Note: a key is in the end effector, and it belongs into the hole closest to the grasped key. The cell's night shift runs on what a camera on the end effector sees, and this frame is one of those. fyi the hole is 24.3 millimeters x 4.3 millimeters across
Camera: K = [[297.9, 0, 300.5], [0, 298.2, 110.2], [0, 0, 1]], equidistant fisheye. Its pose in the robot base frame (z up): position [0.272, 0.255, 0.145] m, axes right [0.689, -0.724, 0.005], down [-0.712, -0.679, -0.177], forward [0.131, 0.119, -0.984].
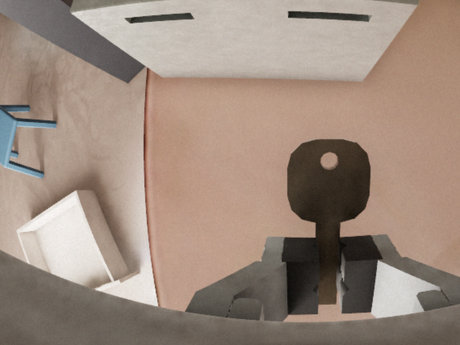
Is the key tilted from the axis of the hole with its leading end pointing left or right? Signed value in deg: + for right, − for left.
-1

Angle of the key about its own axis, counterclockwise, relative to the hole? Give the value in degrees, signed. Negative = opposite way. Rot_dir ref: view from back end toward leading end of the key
1

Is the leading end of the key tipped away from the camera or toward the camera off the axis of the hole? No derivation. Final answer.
toward

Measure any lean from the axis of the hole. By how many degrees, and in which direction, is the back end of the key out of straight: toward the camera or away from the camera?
11°, away from the camera

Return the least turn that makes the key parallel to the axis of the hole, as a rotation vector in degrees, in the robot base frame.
[-7, 8, -2]

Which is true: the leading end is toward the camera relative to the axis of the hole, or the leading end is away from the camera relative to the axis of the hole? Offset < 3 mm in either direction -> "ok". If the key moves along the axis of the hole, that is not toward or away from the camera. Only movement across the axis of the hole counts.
away

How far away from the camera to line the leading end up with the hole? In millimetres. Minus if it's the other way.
-4

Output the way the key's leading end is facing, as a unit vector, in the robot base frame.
[0.71, 0.68, 0.19]

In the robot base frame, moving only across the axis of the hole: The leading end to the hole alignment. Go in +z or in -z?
+z
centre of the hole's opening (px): (329, 16)
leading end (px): (329, 138)
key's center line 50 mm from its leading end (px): (325, 293)
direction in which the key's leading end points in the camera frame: [0.00, -1.00, -0.01]
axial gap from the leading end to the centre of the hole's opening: 35 mm
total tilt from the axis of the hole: 11°
